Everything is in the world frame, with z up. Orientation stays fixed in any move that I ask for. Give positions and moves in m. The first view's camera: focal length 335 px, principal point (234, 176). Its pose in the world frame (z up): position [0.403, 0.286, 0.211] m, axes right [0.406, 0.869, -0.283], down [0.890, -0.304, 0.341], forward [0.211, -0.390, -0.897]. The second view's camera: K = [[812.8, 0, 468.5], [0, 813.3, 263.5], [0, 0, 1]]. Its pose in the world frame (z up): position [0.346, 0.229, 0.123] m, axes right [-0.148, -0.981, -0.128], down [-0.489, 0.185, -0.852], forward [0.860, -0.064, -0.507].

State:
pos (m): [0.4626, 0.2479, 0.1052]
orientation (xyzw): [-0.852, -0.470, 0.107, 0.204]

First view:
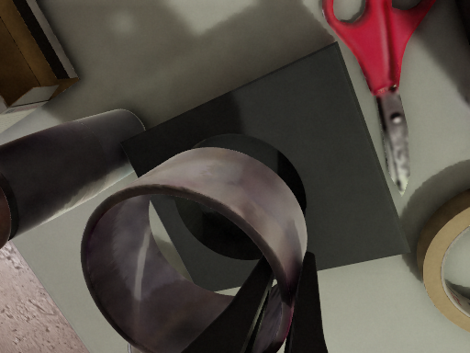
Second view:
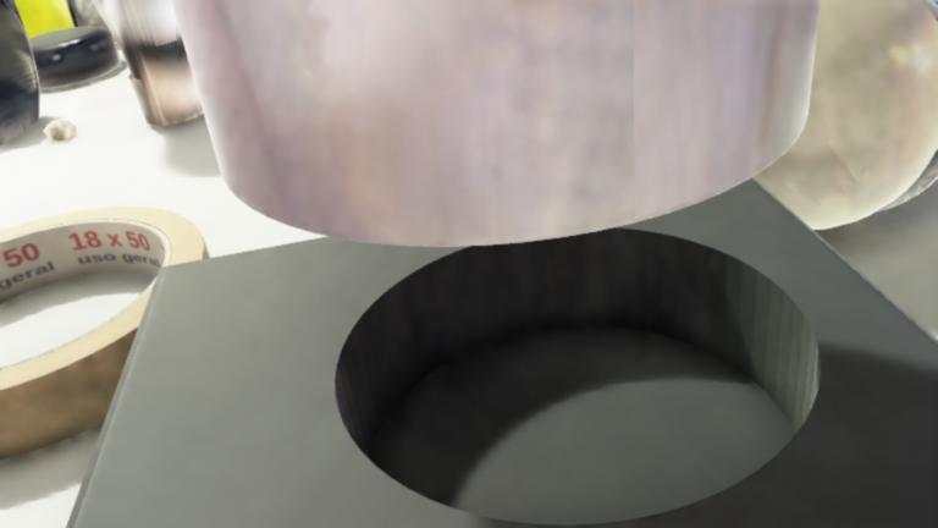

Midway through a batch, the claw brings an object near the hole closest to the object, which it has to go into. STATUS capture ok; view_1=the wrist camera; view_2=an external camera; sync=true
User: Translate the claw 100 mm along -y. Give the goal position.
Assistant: [0.4626, 0.1479, 0.1052]
